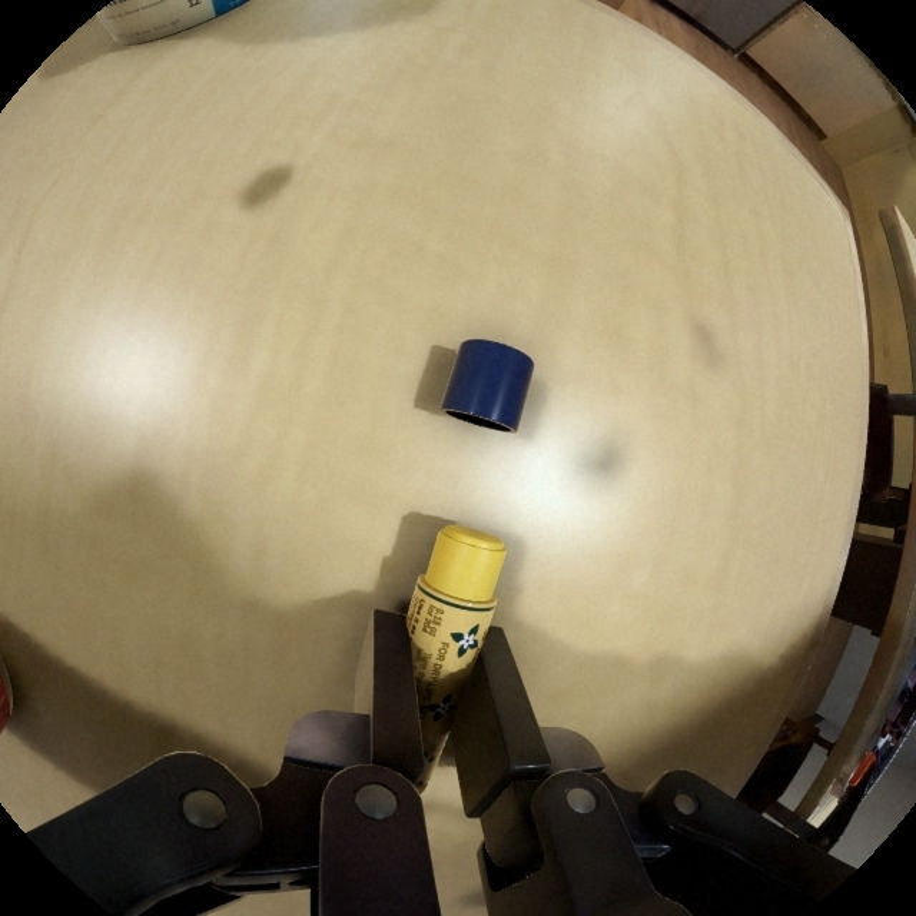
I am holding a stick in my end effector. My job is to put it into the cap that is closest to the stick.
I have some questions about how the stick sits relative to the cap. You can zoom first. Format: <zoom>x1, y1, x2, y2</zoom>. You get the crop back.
<zoom>280, 310, 760, 790</zoom>
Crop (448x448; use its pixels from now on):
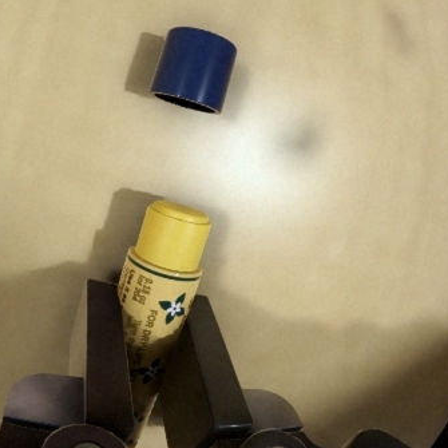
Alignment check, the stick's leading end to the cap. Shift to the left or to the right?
left
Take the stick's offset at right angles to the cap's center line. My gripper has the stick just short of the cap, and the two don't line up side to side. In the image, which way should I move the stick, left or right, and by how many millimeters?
Left, 5.5 mm
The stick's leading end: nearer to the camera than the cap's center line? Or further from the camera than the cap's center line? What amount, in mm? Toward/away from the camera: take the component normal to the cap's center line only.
Hard to tell from this view: probably between 4.0 mm nearer and 6.0 mm further. A closer look or another angle would help.
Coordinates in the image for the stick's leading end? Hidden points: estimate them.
(181,207)
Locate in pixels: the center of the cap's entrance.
(184,103)
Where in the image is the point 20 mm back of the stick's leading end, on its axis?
(154,295)
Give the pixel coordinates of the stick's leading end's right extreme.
(213,216)
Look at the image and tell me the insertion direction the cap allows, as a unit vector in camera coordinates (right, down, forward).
[0.28, -0.96, 0.02]
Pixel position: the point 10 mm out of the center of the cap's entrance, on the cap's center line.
(171,149)
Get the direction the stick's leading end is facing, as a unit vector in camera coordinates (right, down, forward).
[0.28, -0.96, 0.03]
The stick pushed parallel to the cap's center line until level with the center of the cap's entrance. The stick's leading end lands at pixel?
(210,109)
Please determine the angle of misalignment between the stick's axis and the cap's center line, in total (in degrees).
1°
